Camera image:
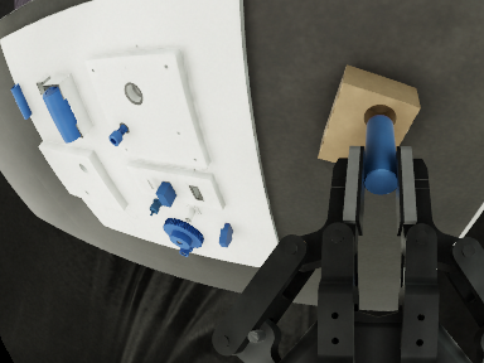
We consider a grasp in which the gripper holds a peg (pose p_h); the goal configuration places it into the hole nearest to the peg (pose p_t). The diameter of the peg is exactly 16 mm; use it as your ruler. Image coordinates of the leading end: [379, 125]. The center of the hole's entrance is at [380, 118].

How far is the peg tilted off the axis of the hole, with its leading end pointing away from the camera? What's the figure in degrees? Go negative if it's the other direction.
6
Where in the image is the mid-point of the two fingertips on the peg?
[380, 168]
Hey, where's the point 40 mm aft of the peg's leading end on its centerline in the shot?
[380, 169]
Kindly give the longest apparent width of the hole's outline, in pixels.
33 px
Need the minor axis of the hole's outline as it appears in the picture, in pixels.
26 px
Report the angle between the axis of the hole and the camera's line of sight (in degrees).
36 deg
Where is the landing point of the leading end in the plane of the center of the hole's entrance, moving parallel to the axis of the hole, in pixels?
[379, 118]
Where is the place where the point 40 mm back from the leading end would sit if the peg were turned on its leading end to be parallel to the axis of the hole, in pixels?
[380, 175]
